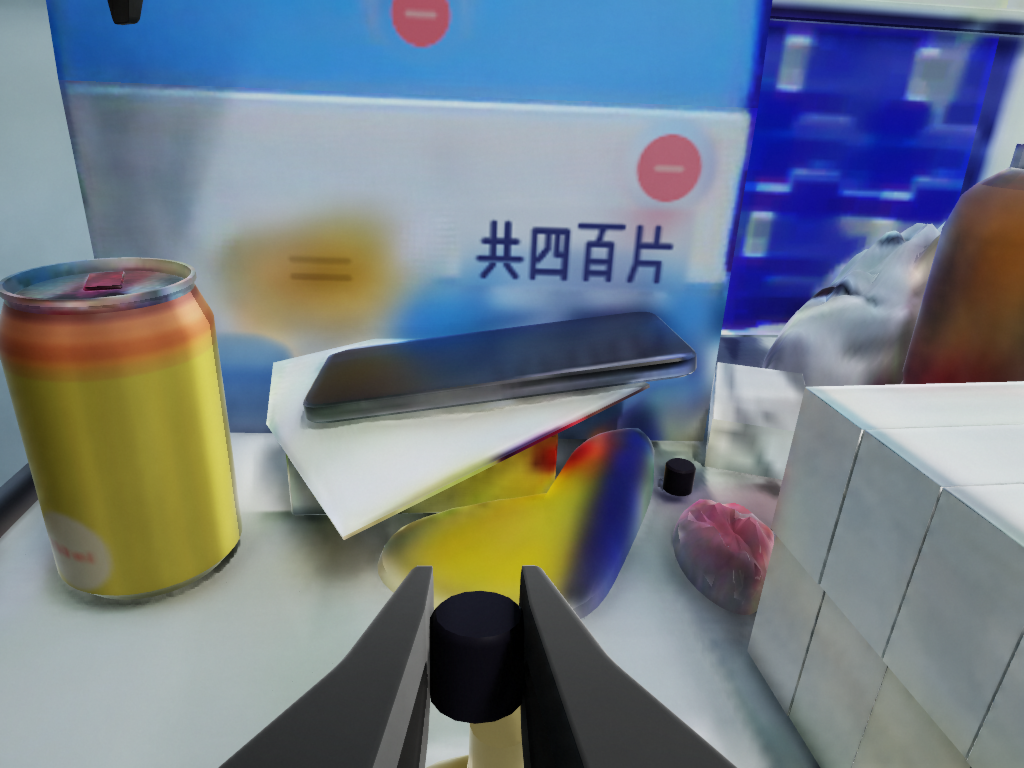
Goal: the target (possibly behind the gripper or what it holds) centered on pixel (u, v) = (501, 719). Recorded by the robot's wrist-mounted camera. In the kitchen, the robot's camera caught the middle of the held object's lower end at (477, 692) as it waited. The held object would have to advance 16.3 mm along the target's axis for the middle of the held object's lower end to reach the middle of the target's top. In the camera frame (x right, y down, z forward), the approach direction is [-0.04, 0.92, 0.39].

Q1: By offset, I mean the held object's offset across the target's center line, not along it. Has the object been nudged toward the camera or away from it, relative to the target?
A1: Toward it
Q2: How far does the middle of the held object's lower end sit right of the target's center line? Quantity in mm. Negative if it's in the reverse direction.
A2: -4.2
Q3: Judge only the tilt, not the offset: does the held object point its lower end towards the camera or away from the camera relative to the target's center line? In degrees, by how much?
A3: towards, 10°
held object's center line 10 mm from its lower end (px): (478, 636)
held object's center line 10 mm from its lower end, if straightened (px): (478, 643)
